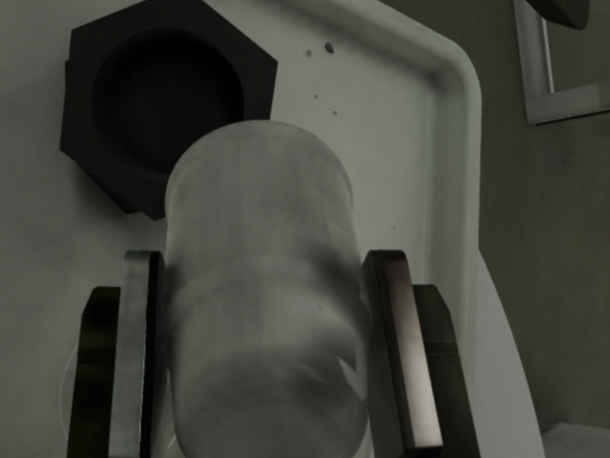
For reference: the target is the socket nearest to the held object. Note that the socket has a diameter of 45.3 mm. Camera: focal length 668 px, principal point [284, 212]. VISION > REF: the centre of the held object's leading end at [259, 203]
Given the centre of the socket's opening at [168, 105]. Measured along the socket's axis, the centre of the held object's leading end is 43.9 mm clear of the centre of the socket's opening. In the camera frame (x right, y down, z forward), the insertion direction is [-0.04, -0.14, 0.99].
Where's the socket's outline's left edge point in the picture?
[91, 105]
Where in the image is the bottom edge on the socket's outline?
[170, 181]
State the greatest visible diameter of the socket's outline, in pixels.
155 px
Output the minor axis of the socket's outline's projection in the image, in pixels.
150 px
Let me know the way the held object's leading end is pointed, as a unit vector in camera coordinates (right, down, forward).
[-0.06, -0.54, 0.84]
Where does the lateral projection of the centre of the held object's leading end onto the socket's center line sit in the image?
[143, 101]
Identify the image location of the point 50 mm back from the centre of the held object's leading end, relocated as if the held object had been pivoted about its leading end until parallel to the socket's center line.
[261, 240]
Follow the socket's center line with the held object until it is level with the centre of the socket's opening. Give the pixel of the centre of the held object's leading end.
[258, 185]
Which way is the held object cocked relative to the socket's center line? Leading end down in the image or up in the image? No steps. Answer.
up
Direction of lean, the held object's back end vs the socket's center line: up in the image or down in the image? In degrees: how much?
down, 25°
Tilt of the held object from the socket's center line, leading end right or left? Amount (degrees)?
left, 1°
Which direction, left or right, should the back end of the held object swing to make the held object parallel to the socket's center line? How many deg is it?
left, 1°
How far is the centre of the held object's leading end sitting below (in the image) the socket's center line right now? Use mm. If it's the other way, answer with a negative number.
+24.0
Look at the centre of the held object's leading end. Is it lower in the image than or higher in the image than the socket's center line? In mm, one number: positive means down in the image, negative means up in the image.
+24.0
